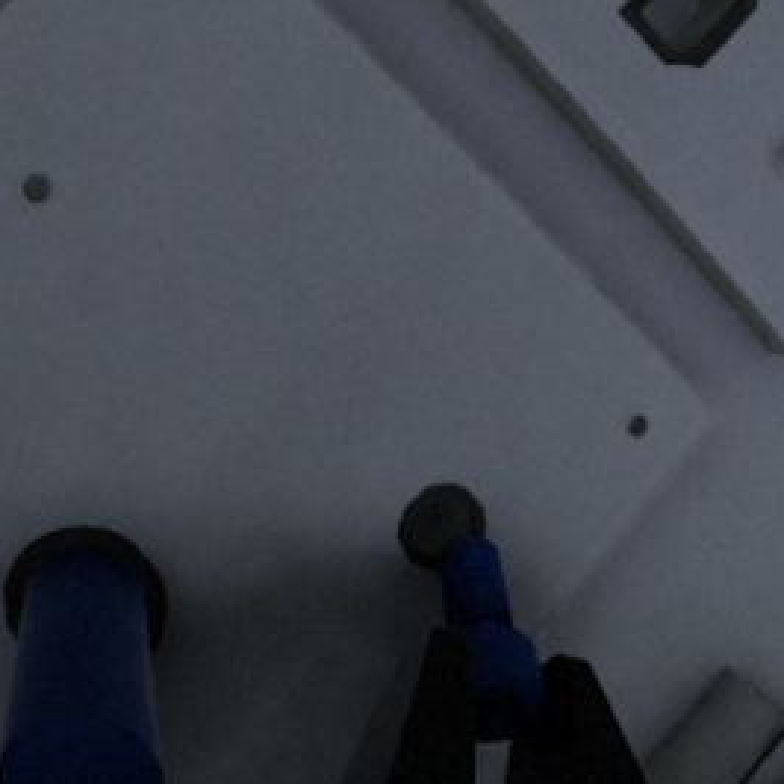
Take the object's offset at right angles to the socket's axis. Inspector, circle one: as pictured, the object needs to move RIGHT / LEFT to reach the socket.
Left
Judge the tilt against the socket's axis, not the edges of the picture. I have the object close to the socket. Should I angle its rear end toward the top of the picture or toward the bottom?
Top
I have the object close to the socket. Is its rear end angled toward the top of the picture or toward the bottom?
Bottom
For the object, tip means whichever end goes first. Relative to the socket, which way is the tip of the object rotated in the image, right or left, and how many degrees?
Right, 14 degrees
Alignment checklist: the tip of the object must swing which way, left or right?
left
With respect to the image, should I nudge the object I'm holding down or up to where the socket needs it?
up
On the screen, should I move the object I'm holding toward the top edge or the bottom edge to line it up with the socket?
top
